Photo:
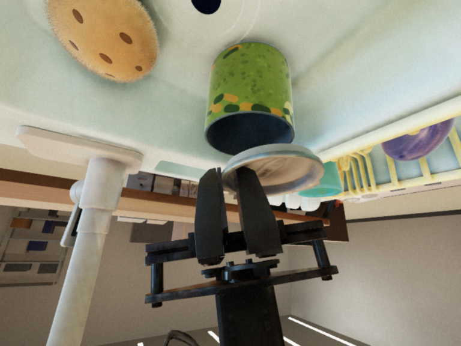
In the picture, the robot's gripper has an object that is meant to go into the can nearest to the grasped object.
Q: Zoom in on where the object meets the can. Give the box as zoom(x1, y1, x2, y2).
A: zoom(180, 10, 400, 230)
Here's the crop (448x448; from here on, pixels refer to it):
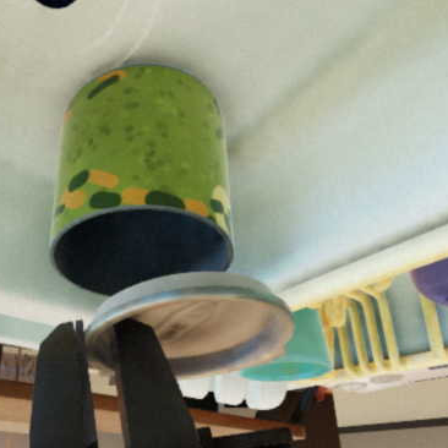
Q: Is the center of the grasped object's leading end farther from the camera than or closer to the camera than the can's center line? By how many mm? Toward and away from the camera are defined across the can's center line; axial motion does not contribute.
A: closer, 1.1 mm
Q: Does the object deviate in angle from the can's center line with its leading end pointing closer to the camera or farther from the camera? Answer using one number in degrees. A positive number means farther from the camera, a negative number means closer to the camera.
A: 5
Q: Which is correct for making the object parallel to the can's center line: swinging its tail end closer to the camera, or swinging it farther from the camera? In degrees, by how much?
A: farther, 5°
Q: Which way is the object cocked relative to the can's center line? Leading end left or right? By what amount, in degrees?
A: left, 6°
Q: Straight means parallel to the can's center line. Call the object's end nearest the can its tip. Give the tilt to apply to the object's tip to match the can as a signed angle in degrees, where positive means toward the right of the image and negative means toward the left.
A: +6°
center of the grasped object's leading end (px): (182, 321)
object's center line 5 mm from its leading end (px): (184, 335)
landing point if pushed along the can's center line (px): (180, 259)
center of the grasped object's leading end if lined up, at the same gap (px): (139, 323)
